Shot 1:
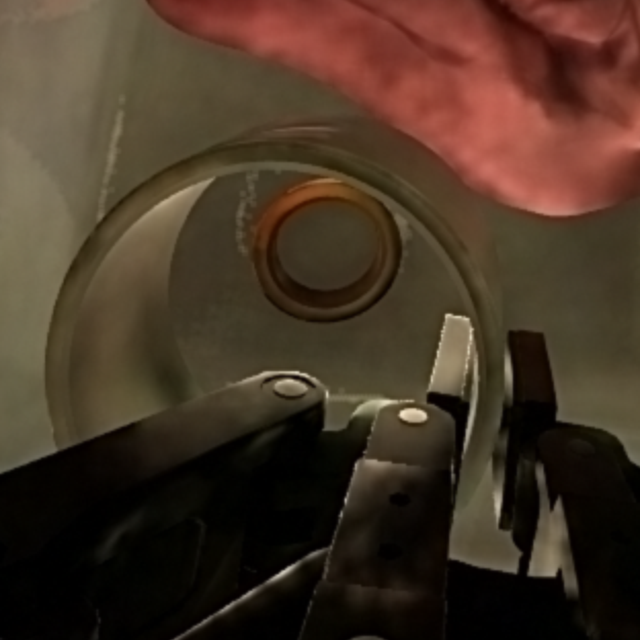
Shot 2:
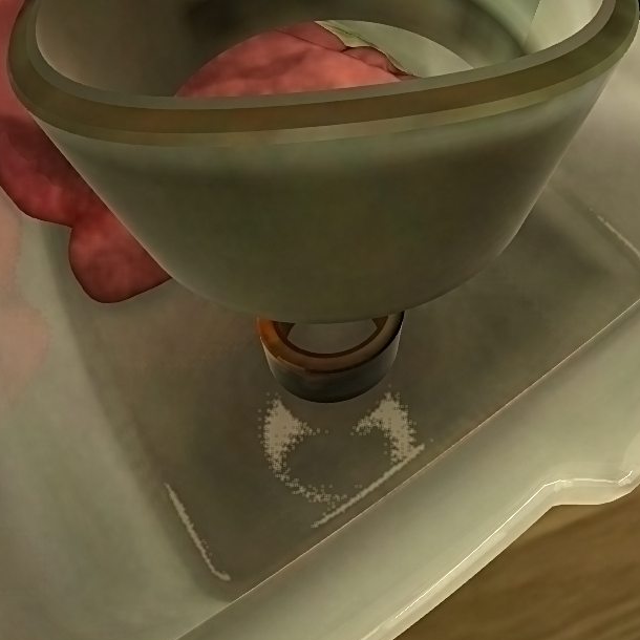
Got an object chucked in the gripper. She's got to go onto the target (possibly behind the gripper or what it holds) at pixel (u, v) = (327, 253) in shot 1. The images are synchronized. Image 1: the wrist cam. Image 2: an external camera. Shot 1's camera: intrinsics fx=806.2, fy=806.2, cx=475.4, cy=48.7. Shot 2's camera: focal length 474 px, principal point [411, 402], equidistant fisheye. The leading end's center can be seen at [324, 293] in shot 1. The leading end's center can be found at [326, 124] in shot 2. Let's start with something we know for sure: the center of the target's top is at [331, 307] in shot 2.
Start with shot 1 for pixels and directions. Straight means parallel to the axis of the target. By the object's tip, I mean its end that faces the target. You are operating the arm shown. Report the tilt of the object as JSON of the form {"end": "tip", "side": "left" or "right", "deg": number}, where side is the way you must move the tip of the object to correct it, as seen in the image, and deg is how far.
{"end": "tip", "side": "left", "deg": 11}
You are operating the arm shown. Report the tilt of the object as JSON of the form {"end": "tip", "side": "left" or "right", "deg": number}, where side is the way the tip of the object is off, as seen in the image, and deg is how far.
{"end": "tip", "side": "right", "deg": 11}
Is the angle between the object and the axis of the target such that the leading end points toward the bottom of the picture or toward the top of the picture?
up
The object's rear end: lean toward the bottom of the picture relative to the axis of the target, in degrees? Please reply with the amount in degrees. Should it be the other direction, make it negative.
+9
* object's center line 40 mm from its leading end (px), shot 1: [280, 366]
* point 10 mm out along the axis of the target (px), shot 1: [327, 257]
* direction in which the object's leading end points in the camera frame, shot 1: [0.02, -0.04, 1.00]
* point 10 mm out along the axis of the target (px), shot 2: [330, 288]
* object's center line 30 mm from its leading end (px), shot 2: [317, 3]
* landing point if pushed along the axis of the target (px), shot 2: [331, 308]
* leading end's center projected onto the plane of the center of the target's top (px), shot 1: [326, 253]
